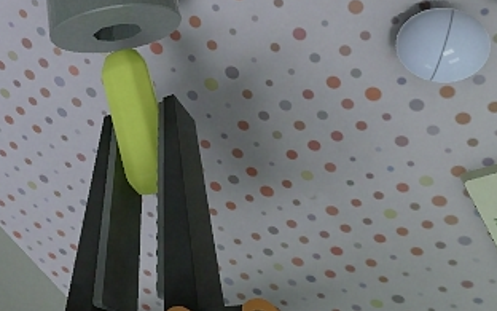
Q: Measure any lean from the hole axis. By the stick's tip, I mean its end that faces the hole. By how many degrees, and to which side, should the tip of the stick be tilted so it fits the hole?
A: 6° to the right

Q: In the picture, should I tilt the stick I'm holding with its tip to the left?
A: No

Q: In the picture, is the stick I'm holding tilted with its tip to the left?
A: Yes

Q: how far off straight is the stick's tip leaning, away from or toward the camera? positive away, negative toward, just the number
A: -3°

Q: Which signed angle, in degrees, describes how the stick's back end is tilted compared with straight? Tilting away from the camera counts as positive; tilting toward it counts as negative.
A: +3°
